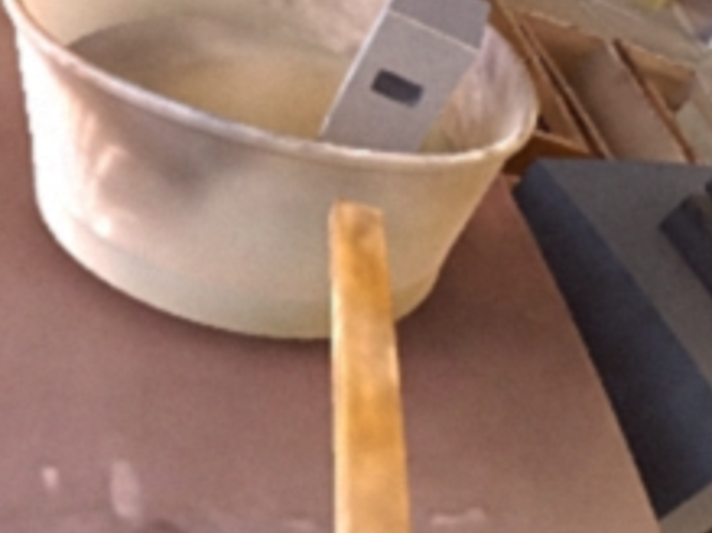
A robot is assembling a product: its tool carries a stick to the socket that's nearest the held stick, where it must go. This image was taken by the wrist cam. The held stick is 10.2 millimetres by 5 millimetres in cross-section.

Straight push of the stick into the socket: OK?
No. Tilt the stick's rear end 10° to the left and 8° further from the camera, pivoting on its leading end. Turn it 4° clockwise, as seen from its rear end. Then slide it straight in.
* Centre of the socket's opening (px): [398, 88]
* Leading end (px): [356, 212]
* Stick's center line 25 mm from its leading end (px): [360, 276]
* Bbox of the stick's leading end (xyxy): [328, 195, 384, 228]
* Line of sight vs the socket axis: 29°
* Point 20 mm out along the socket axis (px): [384, 125]
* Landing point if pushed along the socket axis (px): [398, 89]
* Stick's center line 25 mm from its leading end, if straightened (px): [331, 284]
